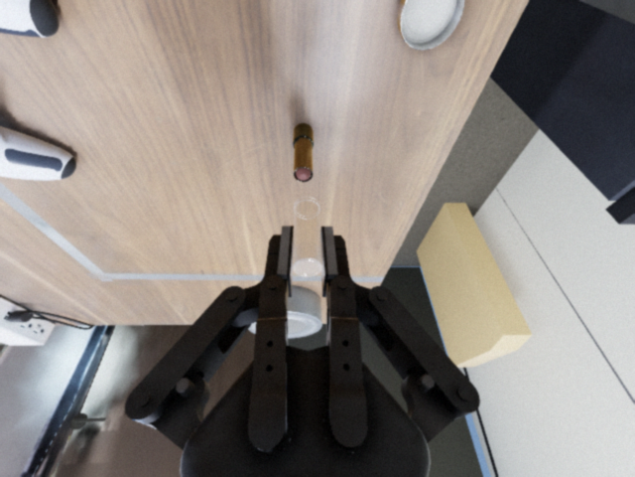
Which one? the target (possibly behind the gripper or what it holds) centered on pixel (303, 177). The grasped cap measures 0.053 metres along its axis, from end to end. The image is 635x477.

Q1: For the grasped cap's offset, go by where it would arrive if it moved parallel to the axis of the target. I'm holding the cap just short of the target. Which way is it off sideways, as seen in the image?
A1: Right.
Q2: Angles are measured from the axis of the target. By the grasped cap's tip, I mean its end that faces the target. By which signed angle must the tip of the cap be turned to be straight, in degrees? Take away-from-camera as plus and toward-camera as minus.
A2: -4°
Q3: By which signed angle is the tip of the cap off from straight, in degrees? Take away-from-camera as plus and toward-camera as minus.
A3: +4°
